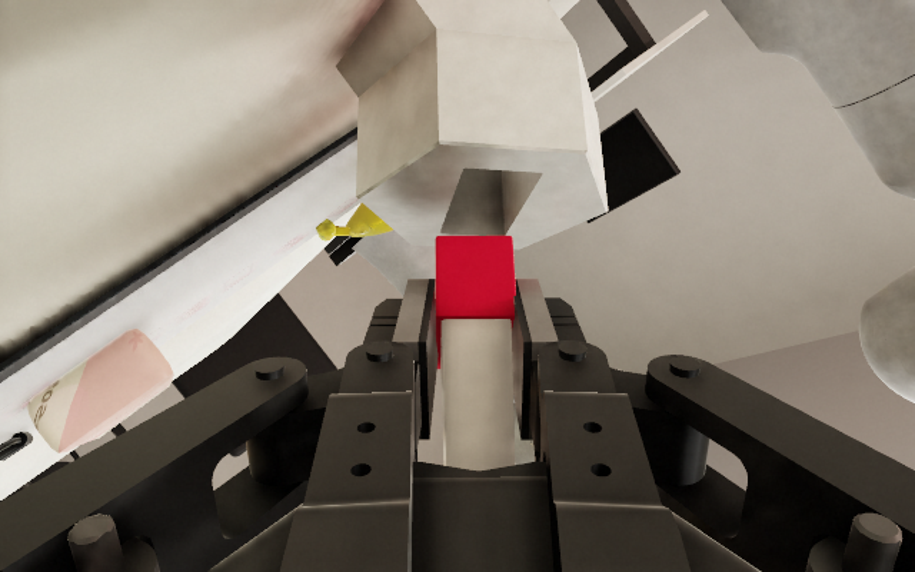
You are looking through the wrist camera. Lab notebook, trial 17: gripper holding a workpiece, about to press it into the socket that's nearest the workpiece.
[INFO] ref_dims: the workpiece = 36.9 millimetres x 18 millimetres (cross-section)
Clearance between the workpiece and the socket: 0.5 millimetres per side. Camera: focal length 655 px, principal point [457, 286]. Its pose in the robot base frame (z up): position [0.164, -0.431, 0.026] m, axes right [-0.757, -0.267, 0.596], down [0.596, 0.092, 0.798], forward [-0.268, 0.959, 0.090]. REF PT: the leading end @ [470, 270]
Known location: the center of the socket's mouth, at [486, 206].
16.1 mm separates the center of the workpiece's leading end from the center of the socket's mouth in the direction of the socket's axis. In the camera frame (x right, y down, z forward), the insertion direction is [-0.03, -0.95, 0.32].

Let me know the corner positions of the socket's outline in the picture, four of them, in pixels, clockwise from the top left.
[463, 167], [543, 172], [504, 236], [439, 233]
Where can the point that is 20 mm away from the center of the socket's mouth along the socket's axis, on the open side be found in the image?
[489, 278]
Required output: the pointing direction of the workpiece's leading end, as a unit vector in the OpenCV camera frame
[-0.02, -0.90, 0.43]
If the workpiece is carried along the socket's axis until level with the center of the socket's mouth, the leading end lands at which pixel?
[468, 213]
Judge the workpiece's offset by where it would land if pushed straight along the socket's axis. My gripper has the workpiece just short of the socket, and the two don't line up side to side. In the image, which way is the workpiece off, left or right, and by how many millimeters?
Left, 5 mm
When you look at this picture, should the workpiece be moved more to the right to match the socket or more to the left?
right
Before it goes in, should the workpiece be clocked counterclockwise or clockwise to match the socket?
clockwise
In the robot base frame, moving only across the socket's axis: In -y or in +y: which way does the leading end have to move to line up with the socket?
-y
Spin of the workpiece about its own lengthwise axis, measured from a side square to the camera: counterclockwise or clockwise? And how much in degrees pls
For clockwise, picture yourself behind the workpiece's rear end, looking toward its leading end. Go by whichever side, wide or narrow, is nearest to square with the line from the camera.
3° clockwise
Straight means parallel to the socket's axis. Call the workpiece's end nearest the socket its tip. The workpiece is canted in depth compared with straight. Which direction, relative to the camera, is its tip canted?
Away from the camera
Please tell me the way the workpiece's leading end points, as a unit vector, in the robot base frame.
[-0.64, 0.33, -0.69]
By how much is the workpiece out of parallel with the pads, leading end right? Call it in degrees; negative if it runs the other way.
-1
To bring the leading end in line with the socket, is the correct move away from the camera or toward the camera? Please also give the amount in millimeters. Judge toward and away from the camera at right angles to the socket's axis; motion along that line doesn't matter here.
4 mm toward
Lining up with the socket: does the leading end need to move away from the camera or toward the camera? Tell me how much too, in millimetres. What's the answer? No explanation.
4 mm toward
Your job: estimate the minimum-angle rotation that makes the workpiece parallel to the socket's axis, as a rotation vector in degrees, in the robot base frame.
[-5, -2, 4]
